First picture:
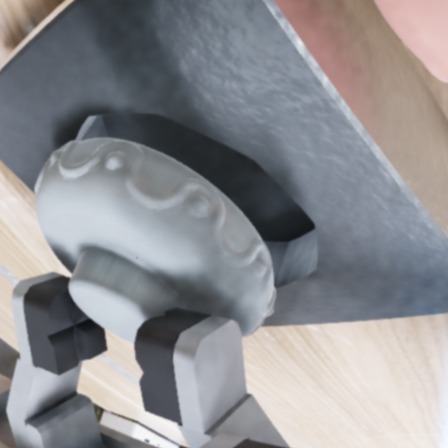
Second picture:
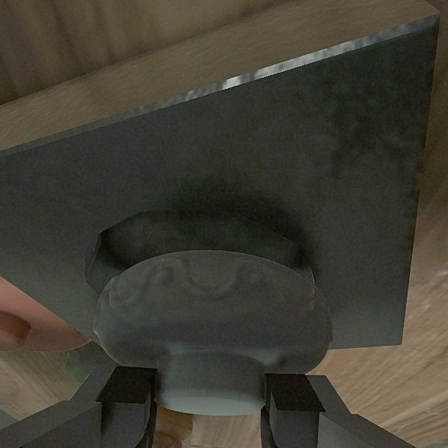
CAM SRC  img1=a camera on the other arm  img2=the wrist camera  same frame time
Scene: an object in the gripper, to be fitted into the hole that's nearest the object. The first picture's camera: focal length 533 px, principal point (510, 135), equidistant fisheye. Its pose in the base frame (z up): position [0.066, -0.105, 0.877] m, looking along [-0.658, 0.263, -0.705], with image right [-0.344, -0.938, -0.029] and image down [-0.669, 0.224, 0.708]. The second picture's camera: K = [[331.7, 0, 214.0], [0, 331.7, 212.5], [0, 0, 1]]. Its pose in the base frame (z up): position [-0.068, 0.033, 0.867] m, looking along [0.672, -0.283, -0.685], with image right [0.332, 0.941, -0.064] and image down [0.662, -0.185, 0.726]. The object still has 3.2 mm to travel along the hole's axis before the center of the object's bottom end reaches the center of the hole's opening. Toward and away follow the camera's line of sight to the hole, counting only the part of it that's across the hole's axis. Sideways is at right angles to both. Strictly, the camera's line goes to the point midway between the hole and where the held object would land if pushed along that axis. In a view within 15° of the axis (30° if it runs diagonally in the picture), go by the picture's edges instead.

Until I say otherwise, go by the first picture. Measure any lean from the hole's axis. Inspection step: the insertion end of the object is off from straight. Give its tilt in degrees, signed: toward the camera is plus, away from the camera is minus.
-2°
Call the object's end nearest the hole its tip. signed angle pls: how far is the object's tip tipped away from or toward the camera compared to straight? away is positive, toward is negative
+2°
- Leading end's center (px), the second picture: (214, 299)
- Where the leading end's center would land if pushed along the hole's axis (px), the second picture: (215, 289)
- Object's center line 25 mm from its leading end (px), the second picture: (209, 398)
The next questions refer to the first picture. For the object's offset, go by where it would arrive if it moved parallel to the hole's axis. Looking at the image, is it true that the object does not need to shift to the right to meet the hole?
No
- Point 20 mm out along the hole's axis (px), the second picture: (190, 357)
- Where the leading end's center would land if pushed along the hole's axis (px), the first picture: (170, 212)
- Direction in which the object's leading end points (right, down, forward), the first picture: [0.04, -0.66, 0.75]
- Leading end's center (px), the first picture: (165, 223)
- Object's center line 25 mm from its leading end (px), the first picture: (120, 313)
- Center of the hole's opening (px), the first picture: (188, 215)
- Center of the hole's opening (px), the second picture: (198, 287)
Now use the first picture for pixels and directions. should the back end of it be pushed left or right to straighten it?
right
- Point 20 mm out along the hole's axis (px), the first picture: (157, 289)
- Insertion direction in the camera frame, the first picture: [0.03, -0.71, 0.71]
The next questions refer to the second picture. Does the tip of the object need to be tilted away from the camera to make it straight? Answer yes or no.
yes
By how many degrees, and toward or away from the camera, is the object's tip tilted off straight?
4 degrees, toward the camera.
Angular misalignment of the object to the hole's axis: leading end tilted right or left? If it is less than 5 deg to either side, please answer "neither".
neither
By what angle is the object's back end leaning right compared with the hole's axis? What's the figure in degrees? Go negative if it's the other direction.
1
